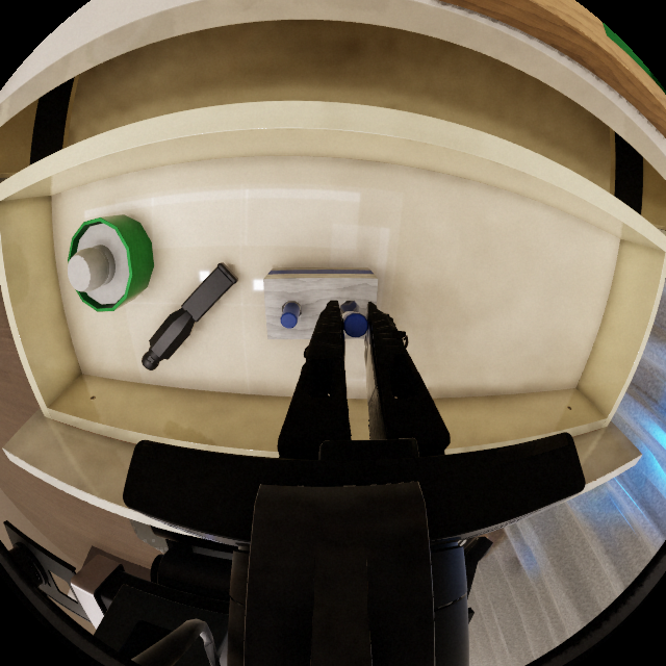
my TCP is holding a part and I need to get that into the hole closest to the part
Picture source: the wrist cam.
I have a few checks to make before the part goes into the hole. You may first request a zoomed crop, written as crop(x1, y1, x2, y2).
crop(300, 290, 410, 400)
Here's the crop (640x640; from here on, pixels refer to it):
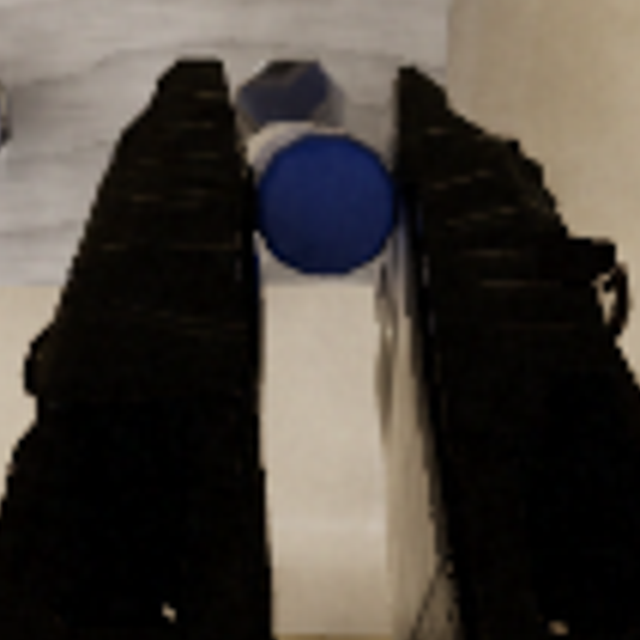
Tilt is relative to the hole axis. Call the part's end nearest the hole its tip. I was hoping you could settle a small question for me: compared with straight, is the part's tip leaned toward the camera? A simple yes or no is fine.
No
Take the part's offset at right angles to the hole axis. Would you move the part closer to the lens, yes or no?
No
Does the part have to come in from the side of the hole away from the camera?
No
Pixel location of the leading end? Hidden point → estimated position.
(287, 174)
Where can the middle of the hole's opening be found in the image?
(290, 113)
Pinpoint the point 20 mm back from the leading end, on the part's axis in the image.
(302, 185)
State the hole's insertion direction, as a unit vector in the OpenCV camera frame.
[-0.04, -0.40, 0.91]
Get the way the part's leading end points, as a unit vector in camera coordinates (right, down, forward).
[0.00, -0.09, 1.00]
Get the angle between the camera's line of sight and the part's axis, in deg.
4
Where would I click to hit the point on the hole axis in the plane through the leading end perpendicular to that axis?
(309, 179)
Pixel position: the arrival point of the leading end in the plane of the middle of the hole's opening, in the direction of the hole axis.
(270, 108)
